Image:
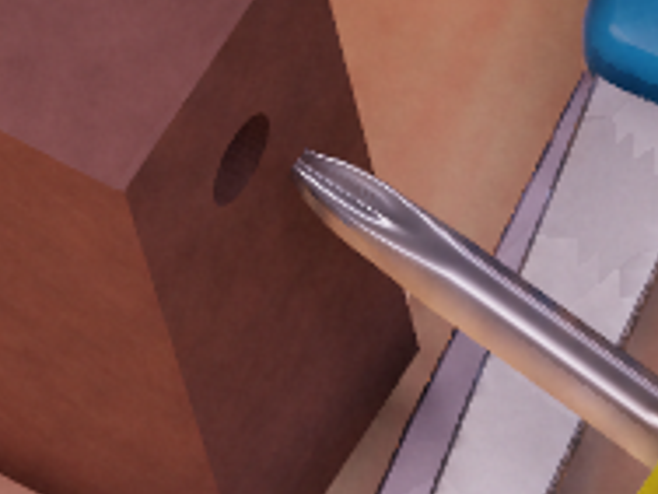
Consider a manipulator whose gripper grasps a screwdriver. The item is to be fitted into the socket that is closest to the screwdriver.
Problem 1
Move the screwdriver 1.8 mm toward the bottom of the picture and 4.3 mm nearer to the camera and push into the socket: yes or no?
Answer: No. Tilt the screwdriver's back end 10° toward the top of the picture and 13° nearer to the camera, pivoting on its leading end. Then make that move, and push it straight in.
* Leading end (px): (297,162)
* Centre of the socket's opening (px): (241,160)
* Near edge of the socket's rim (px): (225,152)
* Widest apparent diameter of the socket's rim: 102 px
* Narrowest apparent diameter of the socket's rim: 35 px
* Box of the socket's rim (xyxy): [213, 113, 269, 206]
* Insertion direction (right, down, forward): [-0.83, -0.42, 0.36]
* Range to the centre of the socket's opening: 68.2 cm
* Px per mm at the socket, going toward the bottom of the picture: 13.0
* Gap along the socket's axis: 2.7 mm
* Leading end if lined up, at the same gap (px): (270,174)
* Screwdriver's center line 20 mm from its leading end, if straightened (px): (517,273)
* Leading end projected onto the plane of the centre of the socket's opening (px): (268,147)
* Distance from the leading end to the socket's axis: 4.6 mm
